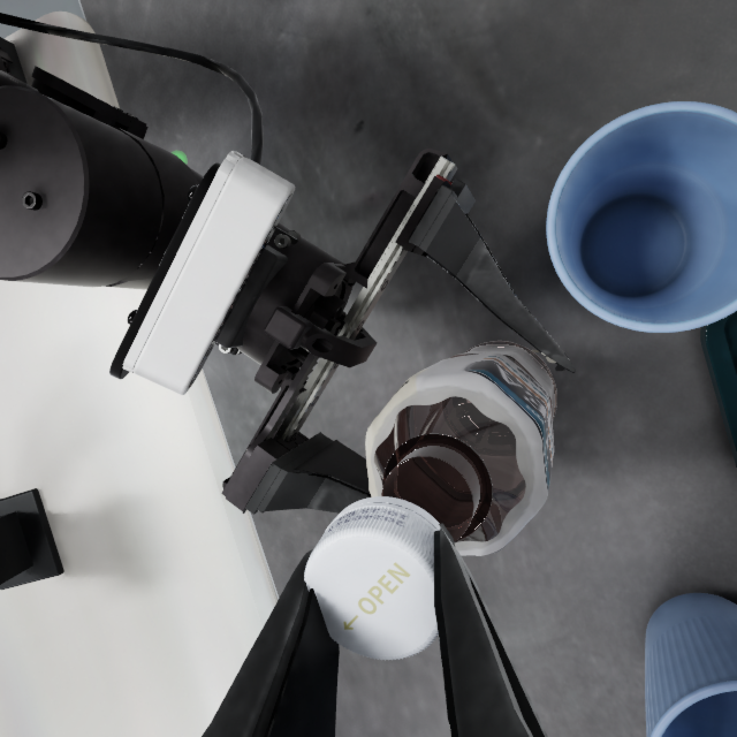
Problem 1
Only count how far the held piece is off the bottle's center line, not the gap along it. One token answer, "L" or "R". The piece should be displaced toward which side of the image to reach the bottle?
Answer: R
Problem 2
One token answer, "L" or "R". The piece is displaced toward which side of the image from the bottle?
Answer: L
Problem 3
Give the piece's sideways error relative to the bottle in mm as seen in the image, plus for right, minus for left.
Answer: -2.9 mm
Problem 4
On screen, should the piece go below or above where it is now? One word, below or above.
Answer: above
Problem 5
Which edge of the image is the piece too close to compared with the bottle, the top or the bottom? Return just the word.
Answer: bottom
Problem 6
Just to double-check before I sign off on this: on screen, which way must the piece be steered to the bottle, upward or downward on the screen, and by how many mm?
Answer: Upward, 5.0 mm
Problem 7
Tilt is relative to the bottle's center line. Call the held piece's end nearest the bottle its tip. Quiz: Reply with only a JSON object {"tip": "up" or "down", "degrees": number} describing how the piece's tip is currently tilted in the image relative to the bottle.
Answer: {"tip": "up", "degrees": 9}
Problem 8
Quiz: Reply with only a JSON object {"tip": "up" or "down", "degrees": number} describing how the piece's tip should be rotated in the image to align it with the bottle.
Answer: {"tip": "down", "degrees": 9}
